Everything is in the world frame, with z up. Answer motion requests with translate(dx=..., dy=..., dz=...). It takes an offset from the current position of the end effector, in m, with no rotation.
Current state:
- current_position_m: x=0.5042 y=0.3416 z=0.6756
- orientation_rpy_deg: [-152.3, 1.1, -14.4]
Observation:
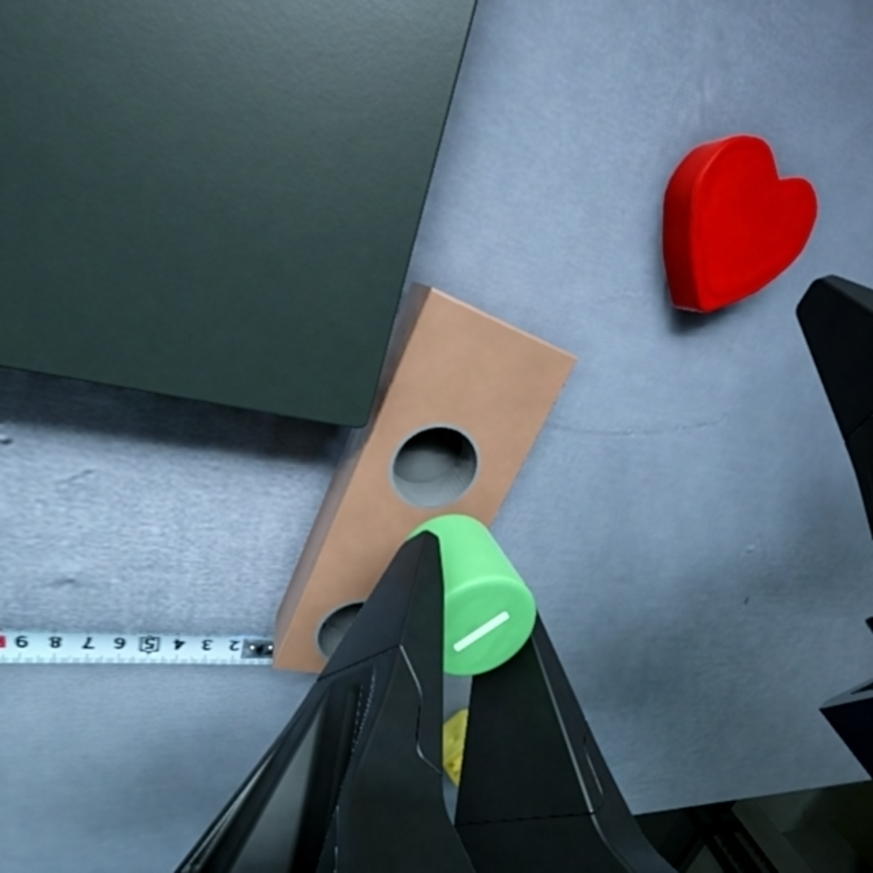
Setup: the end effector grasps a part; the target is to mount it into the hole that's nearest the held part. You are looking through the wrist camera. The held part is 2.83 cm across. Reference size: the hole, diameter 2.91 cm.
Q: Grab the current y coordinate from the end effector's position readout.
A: 0.3416 m
